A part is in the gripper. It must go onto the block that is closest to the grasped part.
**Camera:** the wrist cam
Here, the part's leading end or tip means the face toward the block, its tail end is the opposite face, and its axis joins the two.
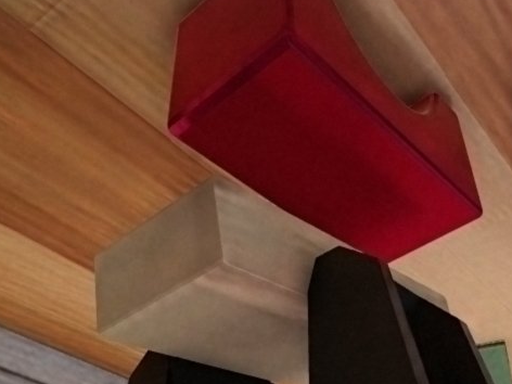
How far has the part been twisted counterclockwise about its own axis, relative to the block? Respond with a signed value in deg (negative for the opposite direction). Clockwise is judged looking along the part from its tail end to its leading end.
0
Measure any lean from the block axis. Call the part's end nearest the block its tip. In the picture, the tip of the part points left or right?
left
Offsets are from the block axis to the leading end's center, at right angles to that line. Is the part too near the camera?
Yes
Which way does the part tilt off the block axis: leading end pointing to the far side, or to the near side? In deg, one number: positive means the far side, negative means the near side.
-7
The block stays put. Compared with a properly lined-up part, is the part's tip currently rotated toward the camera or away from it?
The tip is rotated 7° toward the camera.
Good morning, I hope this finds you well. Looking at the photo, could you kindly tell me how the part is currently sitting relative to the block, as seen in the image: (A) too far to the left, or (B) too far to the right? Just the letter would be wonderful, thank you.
A
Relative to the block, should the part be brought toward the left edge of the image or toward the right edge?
It should be brought toward the right edge.
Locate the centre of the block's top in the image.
(340, 180)
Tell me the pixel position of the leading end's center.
(293, 277)
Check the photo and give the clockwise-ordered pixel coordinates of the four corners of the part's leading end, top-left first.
(93, 253), (212, 170), (446, 296), (341, 341)
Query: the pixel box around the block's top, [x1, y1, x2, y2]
[161, 31, 488, 275]
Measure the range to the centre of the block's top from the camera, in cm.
12.4 cm
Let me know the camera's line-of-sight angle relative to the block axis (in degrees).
48 degrees
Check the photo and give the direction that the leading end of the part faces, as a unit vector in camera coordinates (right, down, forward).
[-0.12, -0.87, 0.48]
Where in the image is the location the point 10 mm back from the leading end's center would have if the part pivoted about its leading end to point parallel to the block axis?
(295, 329)
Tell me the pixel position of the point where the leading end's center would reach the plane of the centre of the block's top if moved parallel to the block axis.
(288, 180)
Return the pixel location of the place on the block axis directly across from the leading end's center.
(351, 276)
